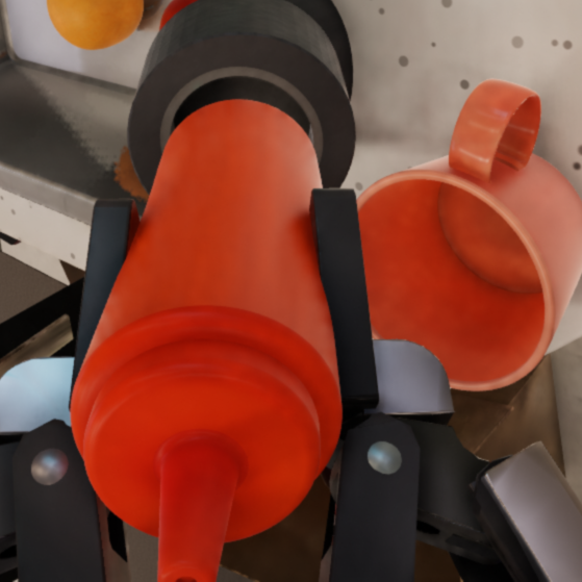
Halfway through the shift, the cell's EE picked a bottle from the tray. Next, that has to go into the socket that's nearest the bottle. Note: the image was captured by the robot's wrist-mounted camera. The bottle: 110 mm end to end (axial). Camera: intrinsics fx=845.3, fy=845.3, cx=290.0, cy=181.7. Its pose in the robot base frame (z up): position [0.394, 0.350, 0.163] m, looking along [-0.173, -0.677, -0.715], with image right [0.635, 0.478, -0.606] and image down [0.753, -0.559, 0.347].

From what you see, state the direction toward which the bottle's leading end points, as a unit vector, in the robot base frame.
[-0.52, -0.42, -0.75]
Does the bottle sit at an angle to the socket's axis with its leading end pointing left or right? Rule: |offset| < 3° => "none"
none
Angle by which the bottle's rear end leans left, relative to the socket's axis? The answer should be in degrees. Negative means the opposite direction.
-1.5
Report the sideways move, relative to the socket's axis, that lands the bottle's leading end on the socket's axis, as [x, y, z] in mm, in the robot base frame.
[3.5, -4.7, -0.3]
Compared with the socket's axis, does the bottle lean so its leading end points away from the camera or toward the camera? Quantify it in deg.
3.6° away
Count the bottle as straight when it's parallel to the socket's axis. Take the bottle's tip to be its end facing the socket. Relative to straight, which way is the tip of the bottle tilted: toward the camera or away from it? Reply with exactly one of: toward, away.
away
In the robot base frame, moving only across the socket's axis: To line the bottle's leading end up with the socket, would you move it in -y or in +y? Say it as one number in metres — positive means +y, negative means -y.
-0.005
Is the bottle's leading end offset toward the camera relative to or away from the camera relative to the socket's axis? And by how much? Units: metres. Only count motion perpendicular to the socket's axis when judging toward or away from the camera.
0.006 m toward
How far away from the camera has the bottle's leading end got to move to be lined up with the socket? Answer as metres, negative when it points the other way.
0.006
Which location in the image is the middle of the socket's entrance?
(242,142)
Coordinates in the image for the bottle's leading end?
(240,169)
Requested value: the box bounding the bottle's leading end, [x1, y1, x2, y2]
[161, 97, 316, 237]
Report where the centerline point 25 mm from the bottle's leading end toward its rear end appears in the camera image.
(242,221)
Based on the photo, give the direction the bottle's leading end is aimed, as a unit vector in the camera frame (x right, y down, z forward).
[-0.07, -0.42, 0.91]
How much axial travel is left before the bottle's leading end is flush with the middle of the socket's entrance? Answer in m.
0.026 m
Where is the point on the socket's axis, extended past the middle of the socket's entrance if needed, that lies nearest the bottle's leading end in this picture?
(241,193)
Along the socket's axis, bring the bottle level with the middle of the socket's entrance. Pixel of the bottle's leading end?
(240,121)
